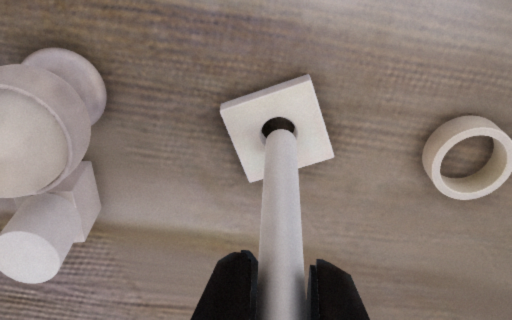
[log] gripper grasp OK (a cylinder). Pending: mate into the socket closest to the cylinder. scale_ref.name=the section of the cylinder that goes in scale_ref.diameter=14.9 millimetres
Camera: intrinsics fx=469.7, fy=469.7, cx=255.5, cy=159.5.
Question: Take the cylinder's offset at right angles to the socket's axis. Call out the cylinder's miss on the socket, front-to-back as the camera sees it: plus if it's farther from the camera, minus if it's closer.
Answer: +3.3 mm
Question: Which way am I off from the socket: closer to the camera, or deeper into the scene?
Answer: Deeper into the scene.
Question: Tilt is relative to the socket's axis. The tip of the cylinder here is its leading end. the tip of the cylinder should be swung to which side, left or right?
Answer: left
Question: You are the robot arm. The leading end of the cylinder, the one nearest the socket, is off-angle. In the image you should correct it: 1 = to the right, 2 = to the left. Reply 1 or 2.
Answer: 2
